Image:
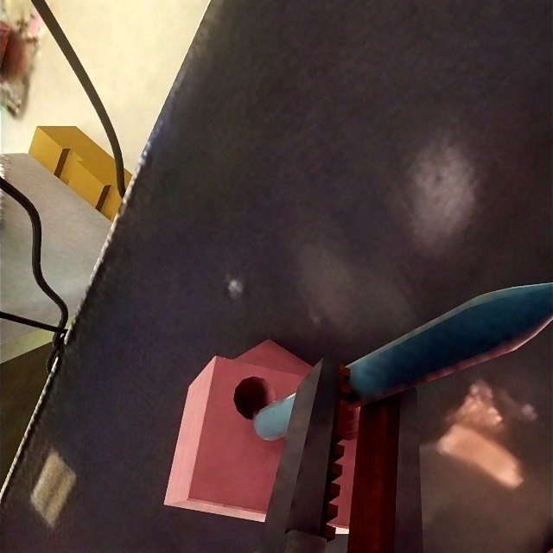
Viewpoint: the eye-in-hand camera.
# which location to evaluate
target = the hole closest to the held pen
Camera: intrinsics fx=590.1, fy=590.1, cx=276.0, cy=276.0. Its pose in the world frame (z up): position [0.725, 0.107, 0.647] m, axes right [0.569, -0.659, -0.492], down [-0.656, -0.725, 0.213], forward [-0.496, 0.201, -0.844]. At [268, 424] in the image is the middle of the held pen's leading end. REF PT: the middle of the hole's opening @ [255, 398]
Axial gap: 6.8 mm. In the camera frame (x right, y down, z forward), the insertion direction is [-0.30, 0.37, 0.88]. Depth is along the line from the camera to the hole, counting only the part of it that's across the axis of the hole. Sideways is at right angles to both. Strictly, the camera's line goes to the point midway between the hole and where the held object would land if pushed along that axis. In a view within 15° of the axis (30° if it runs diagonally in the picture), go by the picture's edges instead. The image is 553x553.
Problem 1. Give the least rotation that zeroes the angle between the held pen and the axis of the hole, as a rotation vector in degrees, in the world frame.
[0, 0, 1]
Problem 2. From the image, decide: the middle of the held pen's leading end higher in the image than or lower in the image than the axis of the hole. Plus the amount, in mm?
Lower, 10 mm
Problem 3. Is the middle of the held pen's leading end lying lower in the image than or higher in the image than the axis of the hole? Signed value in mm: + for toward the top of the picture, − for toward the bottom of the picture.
-10
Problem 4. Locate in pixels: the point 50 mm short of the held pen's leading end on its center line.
[324, 399]
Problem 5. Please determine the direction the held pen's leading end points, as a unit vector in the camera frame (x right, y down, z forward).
[-0.31, 0.35, 0.88]
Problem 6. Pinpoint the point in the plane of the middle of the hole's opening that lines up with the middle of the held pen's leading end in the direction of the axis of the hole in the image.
[262, 427]
